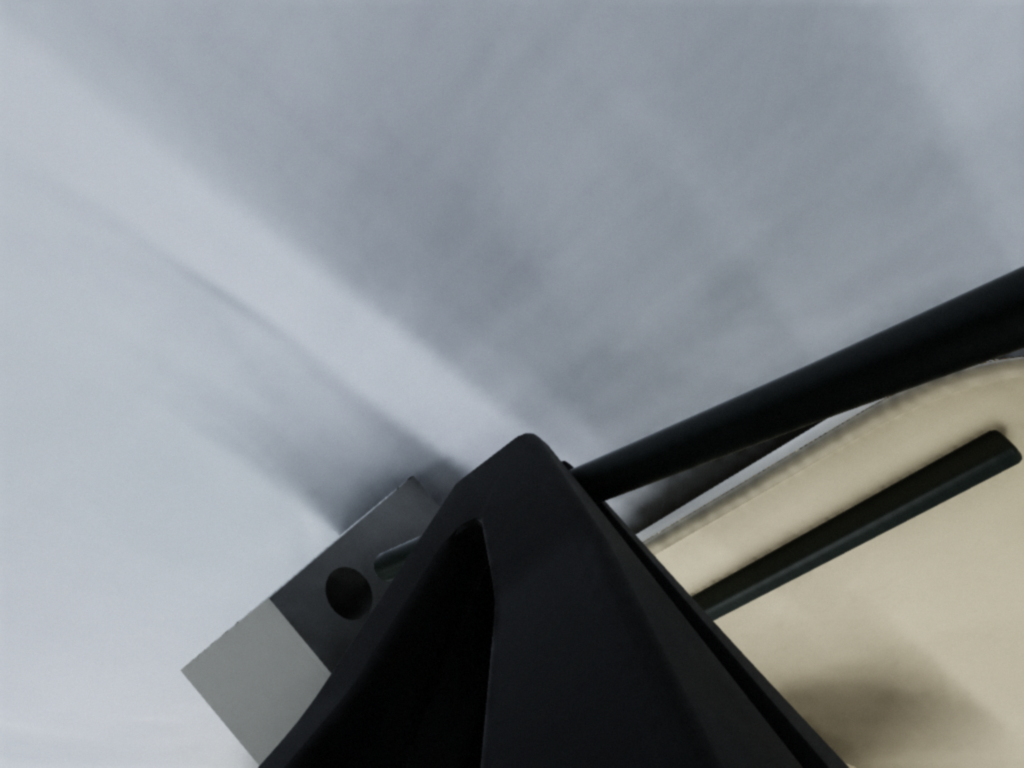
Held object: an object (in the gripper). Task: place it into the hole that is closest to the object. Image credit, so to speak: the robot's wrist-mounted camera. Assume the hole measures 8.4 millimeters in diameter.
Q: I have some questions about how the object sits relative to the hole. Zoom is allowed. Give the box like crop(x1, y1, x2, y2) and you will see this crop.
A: crop(300, 530, 420, 650)
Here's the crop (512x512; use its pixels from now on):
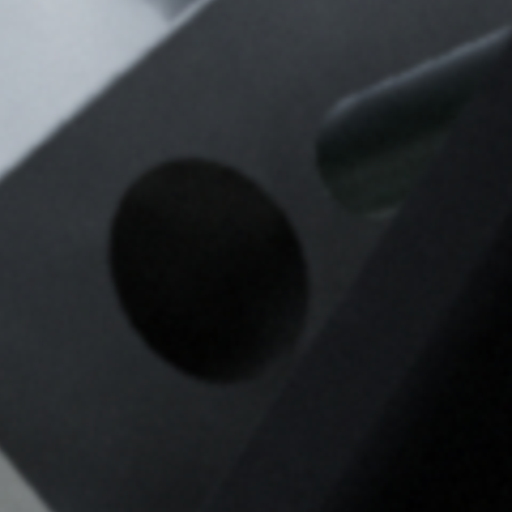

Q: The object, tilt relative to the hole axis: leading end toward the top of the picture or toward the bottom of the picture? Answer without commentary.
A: up

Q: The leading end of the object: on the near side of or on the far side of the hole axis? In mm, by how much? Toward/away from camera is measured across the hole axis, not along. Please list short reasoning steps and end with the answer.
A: Leading end at (354, 161), hole at (211, 268)
Gap along the axis ≈ 4.9 mm
Pushed straight in, it lands at (274, 221)
Its miss has a component of 78.2 px to the far side
Scale that way ≈ 21.57 px/mm
Offset = 78.2 / 21.57 = 3.6 mm
=> far side, 3.6 mm

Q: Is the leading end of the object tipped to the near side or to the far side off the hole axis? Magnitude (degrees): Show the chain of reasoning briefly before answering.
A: If it were straight, the object would be seen about 46° from end-on
It's seen about 35° from end-on
Its tail end leans 46 - 35 = 11° to the near side, so its leading end points to the far side
=> far side, 11 degrees

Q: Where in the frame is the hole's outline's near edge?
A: (132, 327)
